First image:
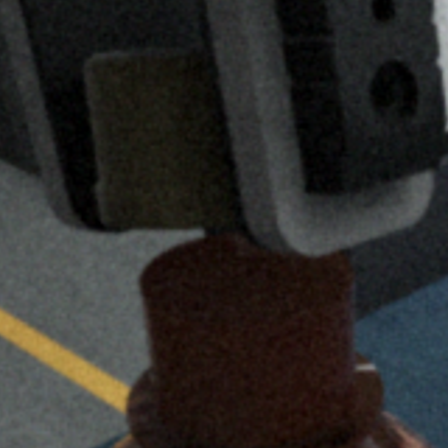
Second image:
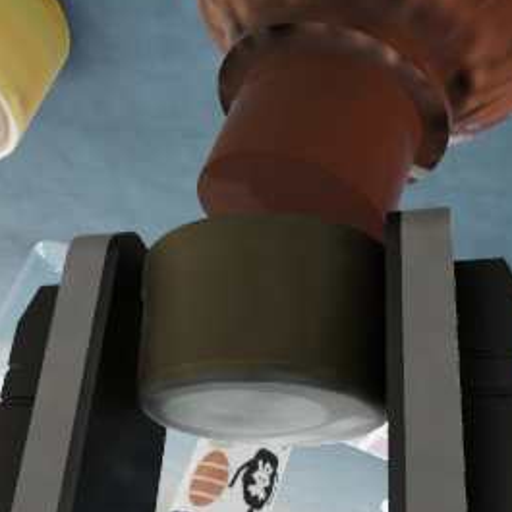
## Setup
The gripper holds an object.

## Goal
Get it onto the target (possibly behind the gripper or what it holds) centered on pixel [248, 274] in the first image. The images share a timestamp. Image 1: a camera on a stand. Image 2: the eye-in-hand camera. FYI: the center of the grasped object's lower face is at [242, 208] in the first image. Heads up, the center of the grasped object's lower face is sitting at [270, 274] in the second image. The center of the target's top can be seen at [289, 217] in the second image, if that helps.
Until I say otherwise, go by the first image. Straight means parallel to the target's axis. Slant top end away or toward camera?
toward
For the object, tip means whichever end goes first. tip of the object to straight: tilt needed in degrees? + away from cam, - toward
+17°
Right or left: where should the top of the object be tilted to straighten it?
right
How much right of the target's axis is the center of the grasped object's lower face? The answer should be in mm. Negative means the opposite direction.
-0.1
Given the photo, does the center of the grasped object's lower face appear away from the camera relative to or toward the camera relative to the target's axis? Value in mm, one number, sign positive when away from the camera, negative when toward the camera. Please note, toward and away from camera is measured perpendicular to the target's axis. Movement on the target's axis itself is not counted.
0.3
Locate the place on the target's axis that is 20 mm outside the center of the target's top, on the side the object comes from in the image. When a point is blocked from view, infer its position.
[235, 113]
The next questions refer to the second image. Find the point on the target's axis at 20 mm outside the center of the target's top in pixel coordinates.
[236, 354]
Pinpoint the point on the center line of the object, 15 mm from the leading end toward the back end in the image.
[265, 391]
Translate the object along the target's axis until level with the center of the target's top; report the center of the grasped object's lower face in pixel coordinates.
[292, 218]
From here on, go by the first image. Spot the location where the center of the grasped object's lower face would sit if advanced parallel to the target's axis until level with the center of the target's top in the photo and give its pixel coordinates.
[247, 273]
